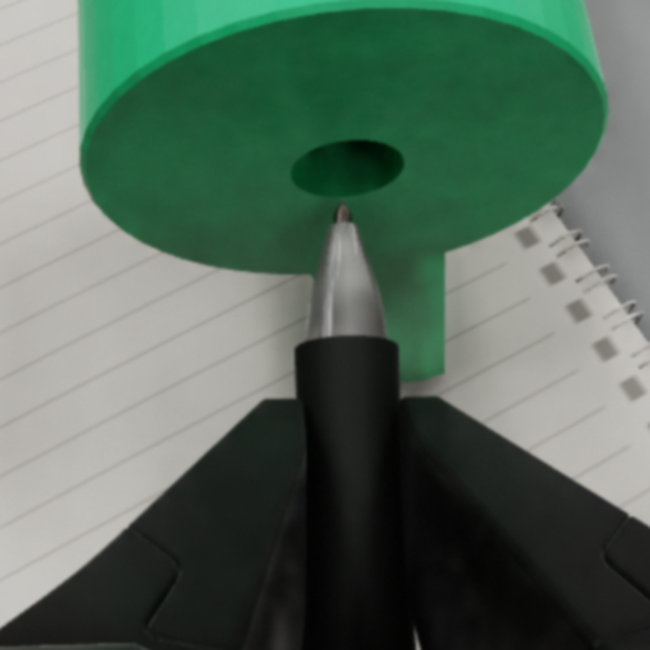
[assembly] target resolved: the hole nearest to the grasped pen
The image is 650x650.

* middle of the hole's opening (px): [347, 169]
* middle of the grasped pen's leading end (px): [342, 202]
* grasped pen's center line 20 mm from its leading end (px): [347, 378]
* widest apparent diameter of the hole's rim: 115 px
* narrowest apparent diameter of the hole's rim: 56 px
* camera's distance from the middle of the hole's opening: 11.4 cm
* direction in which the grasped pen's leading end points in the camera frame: [-0.03, -0.95, 0.31]
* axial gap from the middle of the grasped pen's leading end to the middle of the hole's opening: 1.1 mm
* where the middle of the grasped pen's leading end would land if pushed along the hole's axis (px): [341, 194]
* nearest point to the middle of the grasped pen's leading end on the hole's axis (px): [348, 178]
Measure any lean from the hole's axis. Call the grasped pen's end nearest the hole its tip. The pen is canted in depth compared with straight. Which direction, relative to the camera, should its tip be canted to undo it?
Away from the camera
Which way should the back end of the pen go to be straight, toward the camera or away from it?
Toward the camera, by 5°.
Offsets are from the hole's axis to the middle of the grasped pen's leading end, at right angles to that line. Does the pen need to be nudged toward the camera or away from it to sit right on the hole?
Toward it
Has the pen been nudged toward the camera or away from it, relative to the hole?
Away from it
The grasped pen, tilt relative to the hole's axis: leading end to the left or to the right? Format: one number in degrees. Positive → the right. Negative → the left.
5
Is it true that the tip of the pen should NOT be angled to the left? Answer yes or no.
no
